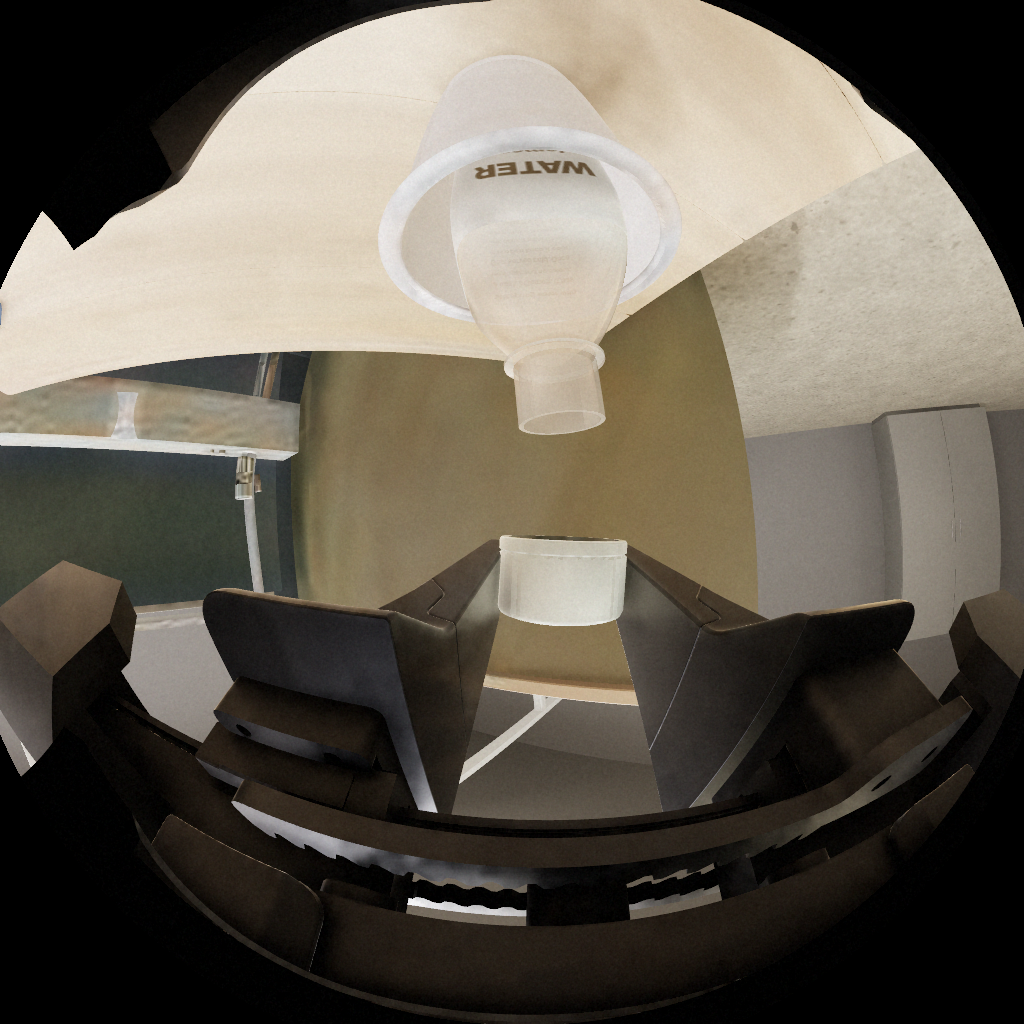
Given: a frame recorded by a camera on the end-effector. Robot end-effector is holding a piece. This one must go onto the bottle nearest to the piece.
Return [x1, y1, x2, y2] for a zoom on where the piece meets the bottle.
[380, 350, 700, 670]
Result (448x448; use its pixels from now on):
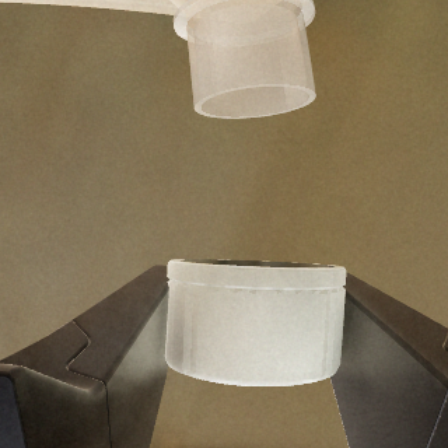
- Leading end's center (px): (257,263)
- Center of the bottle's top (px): (255,103)
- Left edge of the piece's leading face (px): (169,259)
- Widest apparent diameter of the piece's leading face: 178 px
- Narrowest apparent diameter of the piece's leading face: 7 px
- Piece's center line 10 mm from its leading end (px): (254,317)
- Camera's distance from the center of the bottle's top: 11.0 cm
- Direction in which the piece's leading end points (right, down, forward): [0.04, -1.00, 0.03]
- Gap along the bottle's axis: 31.8 mm
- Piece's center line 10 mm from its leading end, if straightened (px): (261,317)

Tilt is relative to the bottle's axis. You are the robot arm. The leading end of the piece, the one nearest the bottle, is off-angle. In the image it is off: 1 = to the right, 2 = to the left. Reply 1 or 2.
1

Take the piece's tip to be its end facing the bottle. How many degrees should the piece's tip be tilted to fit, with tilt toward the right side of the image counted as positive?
-7°

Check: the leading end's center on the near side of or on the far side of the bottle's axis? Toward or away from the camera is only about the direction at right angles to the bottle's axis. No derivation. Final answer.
Near side

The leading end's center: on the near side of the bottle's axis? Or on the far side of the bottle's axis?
Near side

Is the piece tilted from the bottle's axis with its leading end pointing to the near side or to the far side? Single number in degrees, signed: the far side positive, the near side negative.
-1

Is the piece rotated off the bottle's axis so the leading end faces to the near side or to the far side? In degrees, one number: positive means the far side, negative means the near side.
-1
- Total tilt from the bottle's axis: 7 deg
